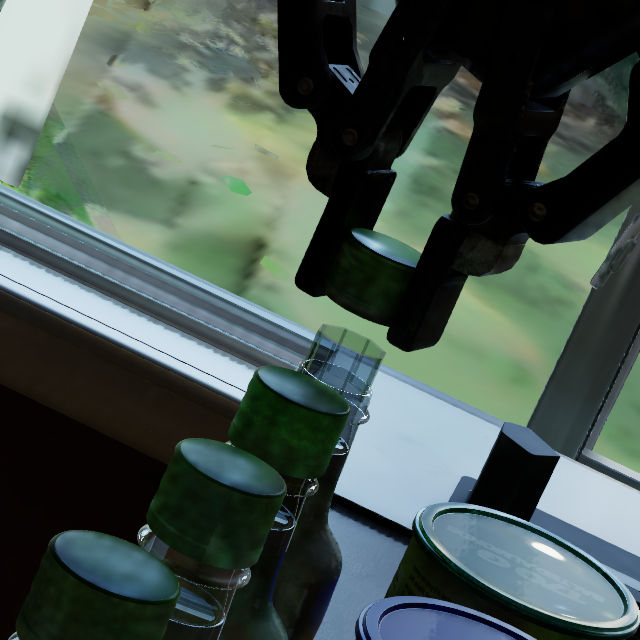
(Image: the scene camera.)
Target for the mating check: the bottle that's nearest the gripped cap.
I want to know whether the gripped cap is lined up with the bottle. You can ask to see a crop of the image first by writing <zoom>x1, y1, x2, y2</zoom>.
<zoom>260, 220, 460, 420</zoom>
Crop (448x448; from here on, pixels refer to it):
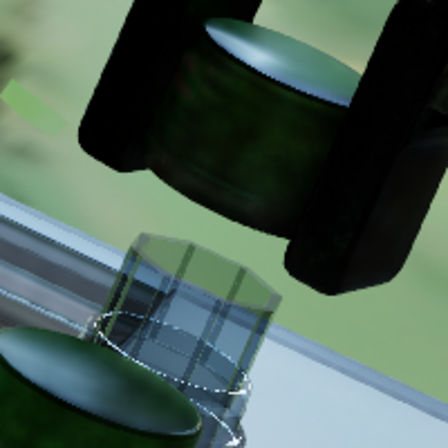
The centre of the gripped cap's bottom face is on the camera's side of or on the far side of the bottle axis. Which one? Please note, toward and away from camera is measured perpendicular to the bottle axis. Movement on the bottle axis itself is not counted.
camera's side
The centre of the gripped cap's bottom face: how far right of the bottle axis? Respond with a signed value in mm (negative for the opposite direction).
-1
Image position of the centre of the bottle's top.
(206, 271)
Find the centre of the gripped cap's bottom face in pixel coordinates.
(236, 193)
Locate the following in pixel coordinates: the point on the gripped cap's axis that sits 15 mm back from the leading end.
(286, 83)
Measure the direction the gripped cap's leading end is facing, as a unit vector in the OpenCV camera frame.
[-0.39, 0.88, 0.27]
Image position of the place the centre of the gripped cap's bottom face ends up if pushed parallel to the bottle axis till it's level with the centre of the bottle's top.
(201, 273)
